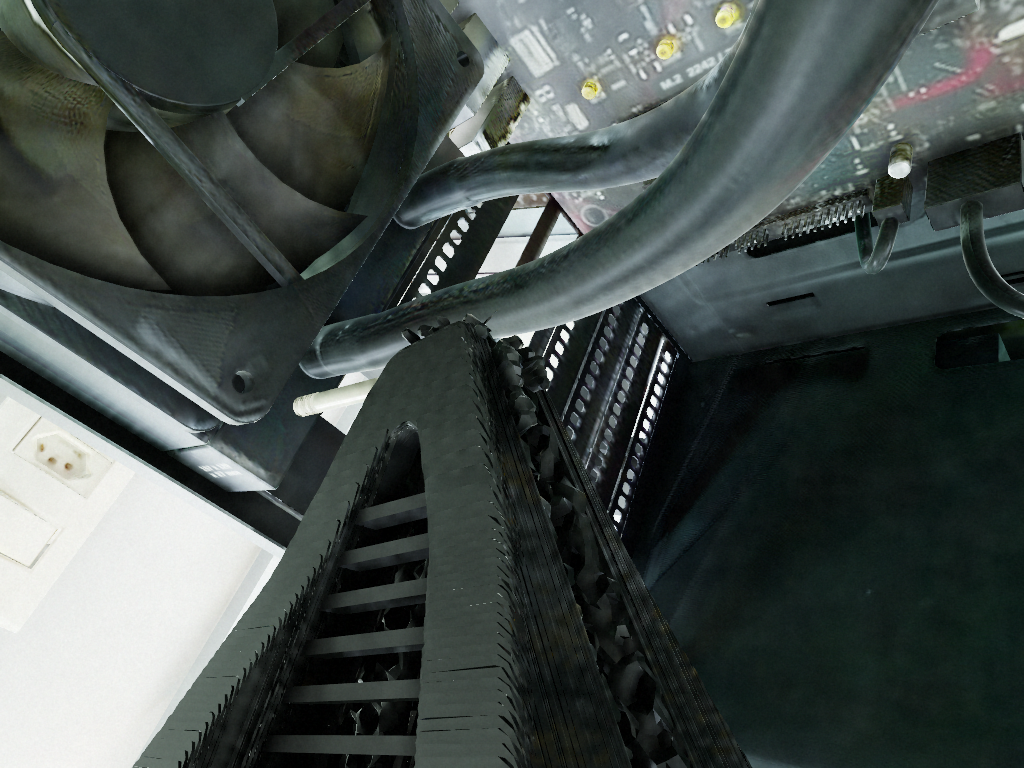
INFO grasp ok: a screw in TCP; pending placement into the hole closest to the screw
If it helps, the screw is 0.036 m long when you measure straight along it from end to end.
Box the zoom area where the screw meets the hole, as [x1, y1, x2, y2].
[190, 320, 400, 530]
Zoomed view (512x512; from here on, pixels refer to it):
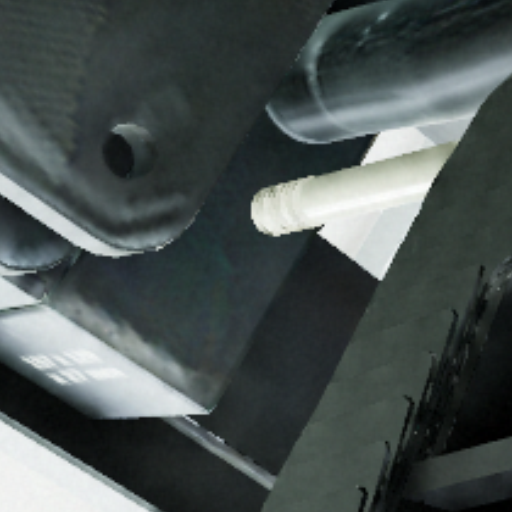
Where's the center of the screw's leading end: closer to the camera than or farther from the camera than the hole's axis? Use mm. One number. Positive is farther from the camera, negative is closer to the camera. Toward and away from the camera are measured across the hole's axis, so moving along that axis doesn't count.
1.7
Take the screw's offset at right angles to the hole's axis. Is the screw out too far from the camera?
Yes
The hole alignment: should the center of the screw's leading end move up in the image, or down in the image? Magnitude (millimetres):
Up, 7.0 mm
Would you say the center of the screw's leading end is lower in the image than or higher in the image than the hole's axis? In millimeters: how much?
Lower, 7.0 mm
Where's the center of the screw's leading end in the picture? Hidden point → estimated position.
[269, 212]
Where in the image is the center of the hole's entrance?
[130, 151]
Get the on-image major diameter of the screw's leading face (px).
49 px
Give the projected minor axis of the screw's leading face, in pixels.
43 px
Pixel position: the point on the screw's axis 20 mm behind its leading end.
[428, 173]
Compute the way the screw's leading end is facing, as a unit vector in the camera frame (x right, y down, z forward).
[-0.71, 0.15, 0.69]
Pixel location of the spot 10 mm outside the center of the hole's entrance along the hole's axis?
[190, 132]
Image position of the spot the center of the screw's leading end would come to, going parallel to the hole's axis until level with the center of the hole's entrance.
[177, 233]
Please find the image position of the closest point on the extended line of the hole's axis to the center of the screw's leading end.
[219, 123]
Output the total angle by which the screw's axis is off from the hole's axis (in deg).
1.1°
